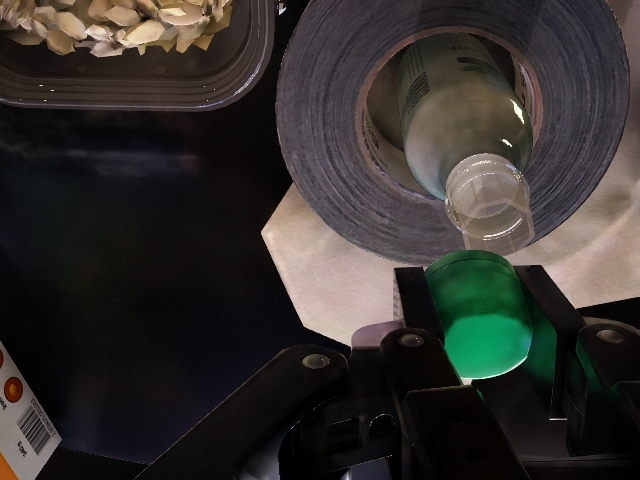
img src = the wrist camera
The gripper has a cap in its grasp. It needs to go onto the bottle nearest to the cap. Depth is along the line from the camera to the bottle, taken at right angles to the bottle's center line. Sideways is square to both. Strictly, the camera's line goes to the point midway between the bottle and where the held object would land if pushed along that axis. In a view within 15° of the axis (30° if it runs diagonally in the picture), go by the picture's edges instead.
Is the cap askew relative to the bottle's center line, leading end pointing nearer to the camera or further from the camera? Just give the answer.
nearer
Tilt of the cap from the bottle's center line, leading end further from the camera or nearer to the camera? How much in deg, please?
nearer, 11°
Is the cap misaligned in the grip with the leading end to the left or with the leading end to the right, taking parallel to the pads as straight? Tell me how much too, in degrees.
0°
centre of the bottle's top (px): (497, 231)
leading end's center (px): (466, 285)
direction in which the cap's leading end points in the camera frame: [0.02, -0.65, 0.76]
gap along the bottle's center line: 22.3 mm
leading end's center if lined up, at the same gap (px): (512, 273)
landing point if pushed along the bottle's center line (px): (456, 242)
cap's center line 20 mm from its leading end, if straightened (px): (477, 333)
